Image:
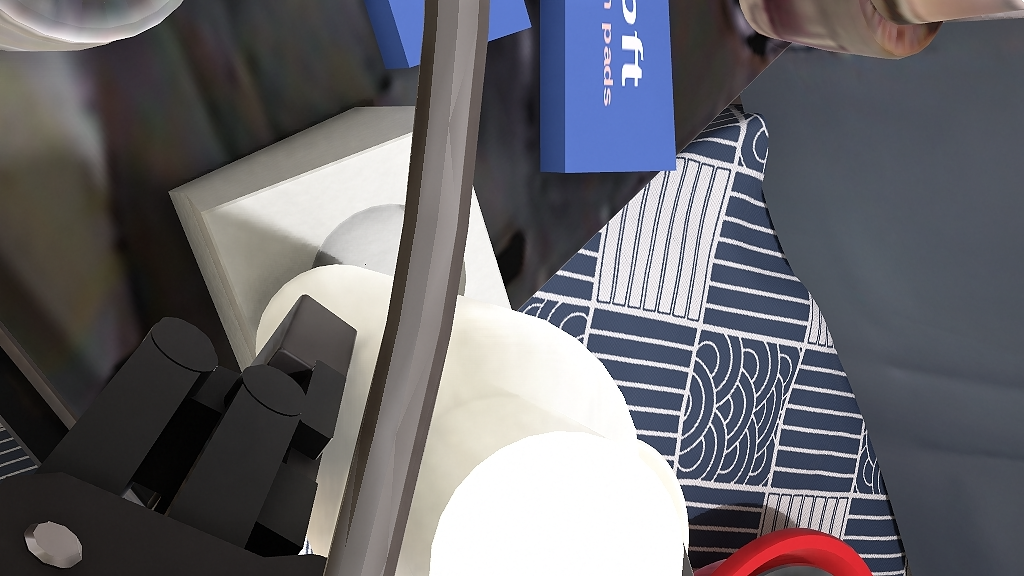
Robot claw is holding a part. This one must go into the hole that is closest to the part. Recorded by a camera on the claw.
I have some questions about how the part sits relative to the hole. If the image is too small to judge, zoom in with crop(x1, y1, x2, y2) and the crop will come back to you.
crop(10, 56, 530, 576)
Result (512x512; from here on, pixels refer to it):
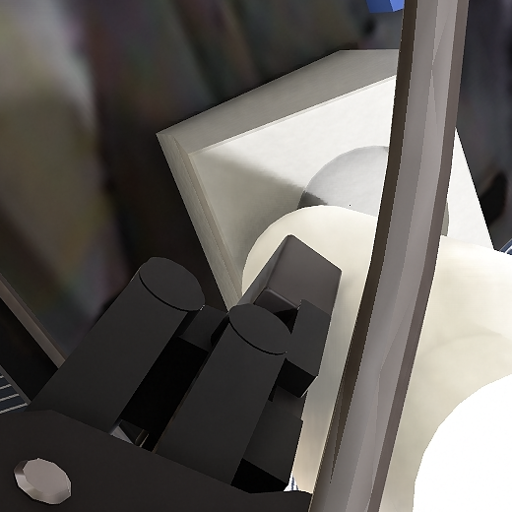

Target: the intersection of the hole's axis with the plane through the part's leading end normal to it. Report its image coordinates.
(382, 231)

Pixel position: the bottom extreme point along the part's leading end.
(328, 365)

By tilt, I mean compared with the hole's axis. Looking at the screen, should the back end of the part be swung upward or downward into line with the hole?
downward

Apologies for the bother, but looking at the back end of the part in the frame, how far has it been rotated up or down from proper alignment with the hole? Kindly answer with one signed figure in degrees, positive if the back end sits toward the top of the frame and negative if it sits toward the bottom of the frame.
+11.6°

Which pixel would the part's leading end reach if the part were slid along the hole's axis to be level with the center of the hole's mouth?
(316, 277)

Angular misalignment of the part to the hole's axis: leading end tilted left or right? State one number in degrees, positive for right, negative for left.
7.8

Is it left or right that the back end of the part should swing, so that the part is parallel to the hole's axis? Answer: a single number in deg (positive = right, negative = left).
7.8

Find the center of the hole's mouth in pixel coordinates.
(373, 224)

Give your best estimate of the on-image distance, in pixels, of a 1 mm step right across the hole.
3.6

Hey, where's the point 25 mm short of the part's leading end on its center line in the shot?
(334, 295)

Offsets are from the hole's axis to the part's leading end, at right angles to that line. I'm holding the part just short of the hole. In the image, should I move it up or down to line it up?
up

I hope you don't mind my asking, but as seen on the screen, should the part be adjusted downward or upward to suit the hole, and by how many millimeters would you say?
Upward, 12.9 mm

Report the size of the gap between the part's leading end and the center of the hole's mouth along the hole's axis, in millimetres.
8.1

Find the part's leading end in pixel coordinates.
(324, 285)

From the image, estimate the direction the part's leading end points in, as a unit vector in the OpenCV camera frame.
[-0.24, -0.05, 0.97]
